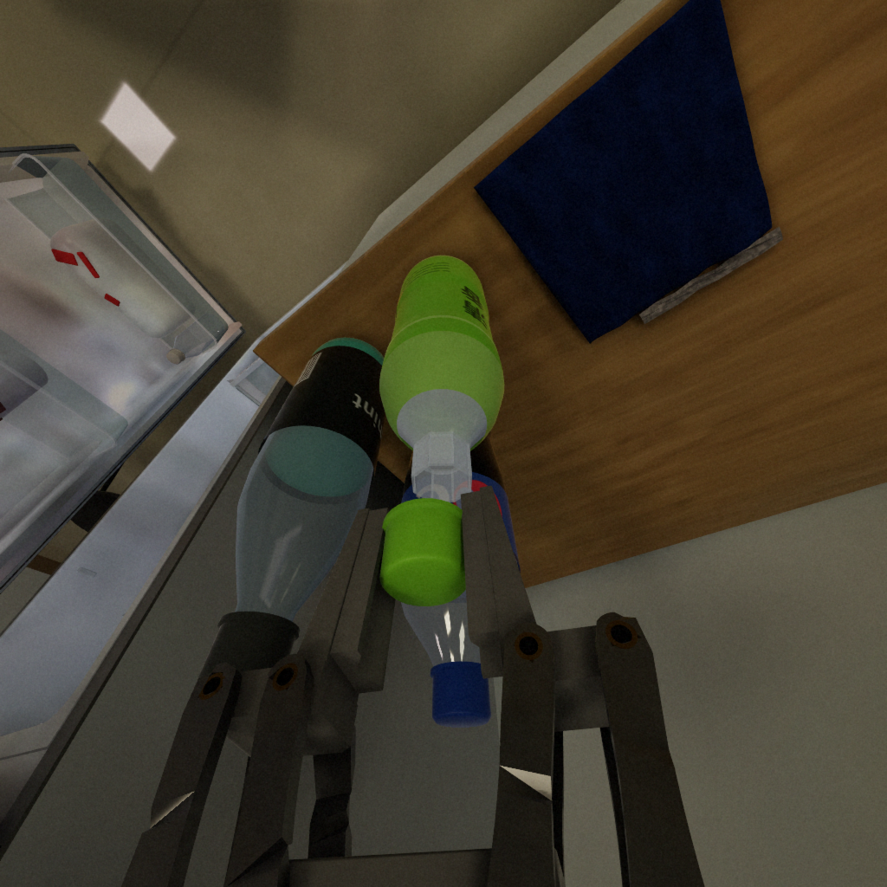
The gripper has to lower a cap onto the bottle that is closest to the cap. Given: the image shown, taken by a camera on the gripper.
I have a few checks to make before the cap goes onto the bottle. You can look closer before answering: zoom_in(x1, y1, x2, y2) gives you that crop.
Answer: zoom_in(310, 440, 520, 650)
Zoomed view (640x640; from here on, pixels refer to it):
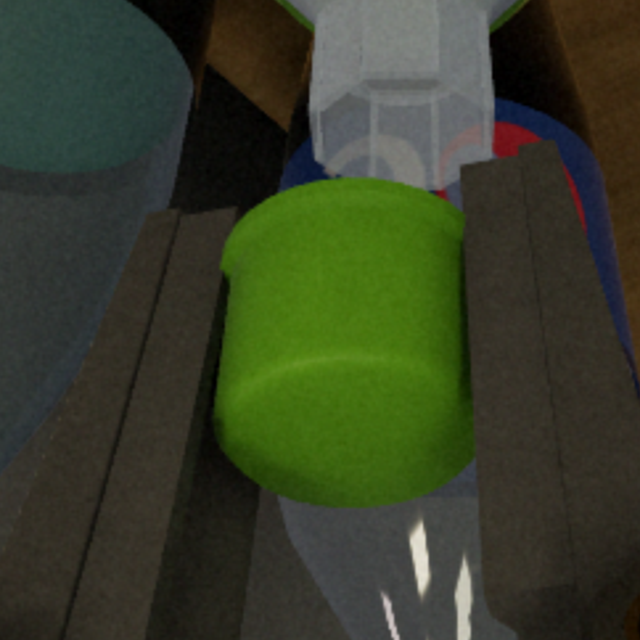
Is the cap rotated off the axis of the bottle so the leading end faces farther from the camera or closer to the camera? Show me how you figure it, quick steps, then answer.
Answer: Leading end at (356, 271)
20 mm back along its center line: (353, 419)
If it were straight, that would be at (350, 427)
The difference has a component of 7.8 px closer to the camera
At about 4.46 px/mm, that's 7.8 / 4.46 = 1.7 mm
Its rear end leans asin(1.7 / 20) = 5° that way, so its leading end points farther from the camera
So: Farther
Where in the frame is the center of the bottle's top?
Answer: (402, 135)
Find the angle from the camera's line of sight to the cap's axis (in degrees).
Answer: 51°
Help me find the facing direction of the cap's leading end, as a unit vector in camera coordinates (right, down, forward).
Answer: [-0.02, -0.60, 0.80]
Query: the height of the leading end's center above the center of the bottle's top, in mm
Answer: 22.0 mm
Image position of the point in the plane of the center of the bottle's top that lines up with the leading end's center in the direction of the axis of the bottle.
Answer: (361, 135)
